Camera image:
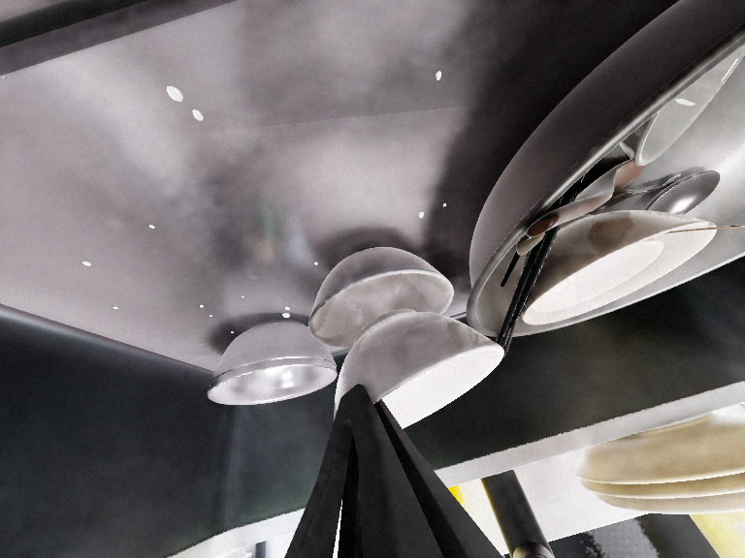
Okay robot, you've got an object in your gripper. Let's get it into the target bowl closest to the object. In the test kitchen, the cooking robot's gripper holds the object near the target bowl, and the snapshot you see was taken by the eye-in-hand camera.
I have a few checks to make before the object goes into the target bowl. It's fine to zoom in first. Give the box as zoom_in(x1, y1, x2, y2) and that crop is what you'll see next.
zoom_in(250, 190, 550, 490)
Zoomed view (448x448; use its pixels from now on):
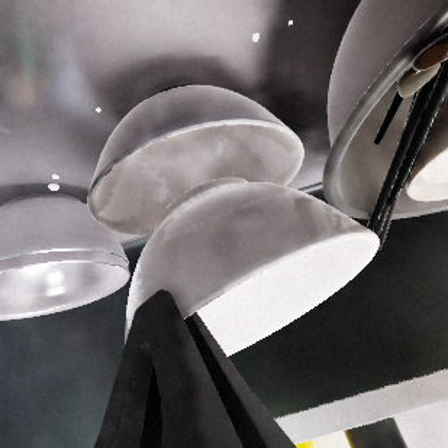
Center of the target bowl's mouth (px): (199, 190)
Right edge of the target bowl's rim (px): (299, 161)
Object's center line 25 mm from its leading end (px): (227, 255)
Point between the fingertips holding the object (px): (160, 302)
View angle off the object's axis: 64 degrees
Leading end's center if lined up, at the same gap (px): (205, 211)
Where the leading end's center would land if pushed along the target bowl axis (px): (198, 190)
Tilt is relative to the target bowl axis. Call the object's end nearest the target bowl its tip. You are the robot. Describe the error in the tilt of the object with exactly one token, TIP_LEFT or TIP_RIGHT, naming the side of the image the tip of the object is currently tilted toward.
TIP_LEFT
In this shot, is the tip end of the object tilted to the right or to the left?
It's tilted to the left.
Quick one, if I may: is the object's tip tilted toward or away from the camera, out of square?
Away
